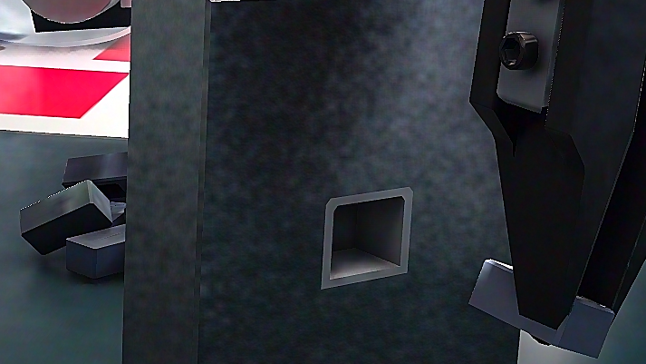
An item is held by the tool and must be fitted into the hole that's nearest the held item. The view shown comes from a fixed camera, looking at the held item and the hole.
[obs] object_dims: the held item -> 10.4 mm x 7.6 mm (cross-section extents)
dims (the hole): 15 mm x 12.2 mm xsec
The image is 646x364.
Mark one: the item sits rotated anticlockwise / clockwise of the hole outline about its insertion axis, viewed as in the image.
clockwise
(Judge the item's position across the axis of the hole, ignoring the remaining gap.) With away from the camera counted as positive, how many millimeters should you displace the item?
-11.0 mm
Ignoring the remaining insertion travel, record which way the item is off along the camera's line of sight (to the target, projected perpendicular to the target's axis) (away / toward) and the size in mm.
Away, 11.0 mm
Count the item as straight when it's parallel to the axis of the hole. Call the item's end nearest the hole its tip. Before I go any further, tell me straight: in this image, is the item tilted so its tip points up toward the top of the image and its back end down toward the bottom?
Yes
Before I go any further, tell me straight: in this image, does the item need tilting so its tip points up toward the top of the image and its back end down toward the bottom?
No
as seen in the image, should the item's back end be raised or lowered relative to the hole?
it should be raised.
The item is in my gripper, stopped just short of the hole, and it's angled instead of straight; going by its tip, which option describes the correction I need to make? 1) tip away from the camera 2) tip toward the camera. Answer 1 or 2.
2
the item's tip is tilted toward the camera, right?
no
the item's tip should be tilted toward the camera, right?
yes
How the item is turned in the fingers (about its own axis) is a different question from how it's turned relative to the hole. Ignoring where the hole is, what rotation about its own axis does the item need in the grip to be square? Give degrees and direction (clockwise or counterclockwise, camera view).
17.8° counterclockwise
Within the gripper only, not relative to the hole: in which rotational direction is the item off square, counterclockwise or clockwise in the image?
Clockwise
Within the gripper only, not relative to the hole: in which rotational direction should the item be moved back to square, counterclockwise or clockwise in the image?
Counterclockwise
